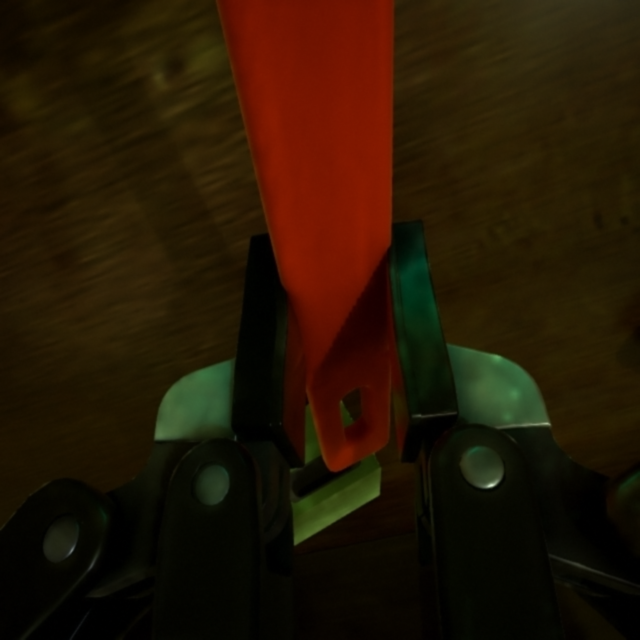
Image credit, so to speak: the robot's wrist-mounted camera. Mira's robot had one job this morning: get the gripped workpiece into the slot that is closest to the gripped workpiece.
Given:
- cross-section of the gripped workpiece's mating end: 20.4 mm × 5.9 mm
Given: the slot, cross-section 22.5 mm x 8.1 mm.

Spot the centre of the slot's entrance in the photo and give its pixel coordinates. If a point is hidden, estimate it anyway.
x=321, y=471
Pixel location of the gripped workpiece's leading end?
x=356, y=452
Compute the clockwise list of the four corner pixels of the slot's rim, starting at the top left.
x=286, y=477, x=344, y=444, x=356, y=465, x=297, y=499
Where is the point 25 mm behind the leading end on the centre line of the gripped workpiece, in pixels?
x=352, y=413
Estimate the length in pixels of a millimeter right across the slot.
3.0
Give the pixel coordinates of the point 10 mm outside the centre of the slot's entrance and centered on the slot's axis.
x=318, y=463
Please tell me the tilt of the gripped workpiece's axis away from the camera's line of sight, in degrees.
23
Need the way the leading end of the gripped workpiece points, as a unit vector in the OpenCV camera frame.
[0.11, 0.63, 0.77]
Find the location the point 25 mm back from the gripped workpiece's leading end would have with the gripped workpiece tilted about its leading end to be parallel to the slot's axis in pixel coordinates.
x=353, y=425
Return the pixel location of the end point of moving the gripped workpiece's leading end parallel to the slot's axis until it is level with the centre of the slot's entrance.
x=358, y=468
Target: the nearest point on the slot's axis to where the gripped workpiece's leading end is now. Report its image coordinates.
x=315, y=456
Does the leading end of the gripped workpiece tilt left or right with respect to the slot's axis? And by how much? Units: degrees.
1° right
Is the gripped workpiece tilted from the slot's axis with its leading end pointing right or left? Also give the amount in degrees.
1° right
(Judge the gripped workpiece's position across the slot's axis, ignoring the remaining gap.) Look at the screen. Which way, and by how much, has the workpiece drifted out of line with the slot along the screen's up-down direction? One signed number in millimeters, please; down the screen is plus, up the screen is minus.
-1 mm
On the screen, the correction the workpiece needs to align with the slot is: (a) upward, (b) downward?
(b) downward
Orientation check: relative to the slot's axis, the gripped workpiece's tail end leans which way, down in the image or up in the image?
Up
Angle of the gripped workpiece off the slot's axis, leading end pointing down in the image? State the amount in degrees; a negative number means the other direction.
8
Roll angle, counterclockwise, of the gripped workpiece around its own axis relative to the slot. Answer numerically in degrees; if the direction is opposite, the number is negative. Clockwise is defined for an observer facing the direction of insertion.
-1
